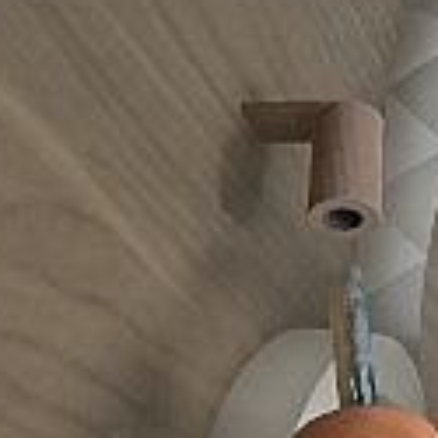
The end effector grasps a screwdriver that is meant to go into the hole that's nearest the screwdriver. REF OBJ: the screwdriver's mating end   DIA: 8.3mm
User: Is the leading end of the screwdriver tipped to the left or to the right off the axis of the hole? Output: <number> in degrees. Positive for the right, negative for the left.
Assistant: -6

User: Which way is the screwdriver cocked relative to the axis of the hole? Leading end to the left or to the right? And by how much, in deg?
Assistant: left, 6 degrees

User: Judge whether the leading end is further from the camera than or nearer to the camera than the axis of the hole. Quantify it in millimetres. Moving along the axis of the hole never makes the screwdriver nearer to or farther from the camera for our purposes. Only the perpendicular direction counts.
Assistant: further, 6.5 mm

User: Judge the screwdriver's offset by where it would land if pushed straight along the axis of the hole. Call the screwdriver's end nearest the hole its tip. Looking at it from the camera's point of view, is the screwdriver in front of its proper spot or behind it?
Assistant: behind

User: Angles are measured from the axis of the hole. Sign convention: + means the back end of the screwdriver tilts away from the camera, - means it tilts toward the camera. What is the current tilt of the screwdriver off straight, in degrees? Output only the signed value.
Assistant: -12

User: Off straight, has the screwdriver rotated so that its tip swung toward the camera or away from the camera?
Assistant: Away from the camera
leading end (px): (344, 276)
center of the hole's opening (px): (343, 219)
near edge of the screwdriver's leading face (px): (344, 264)
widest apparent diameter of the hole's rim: 38 px
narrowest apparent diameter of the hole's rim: 21 px
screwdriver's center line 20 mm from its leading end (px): (351, 339)
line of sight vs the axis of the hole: 55 degrees
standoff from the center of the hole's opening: 12.2 mm
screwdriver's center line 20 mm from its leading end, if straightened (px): (341, 349)
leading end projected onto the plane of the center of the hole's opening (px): (346, 234)
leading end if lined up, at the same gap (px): (341, 261)
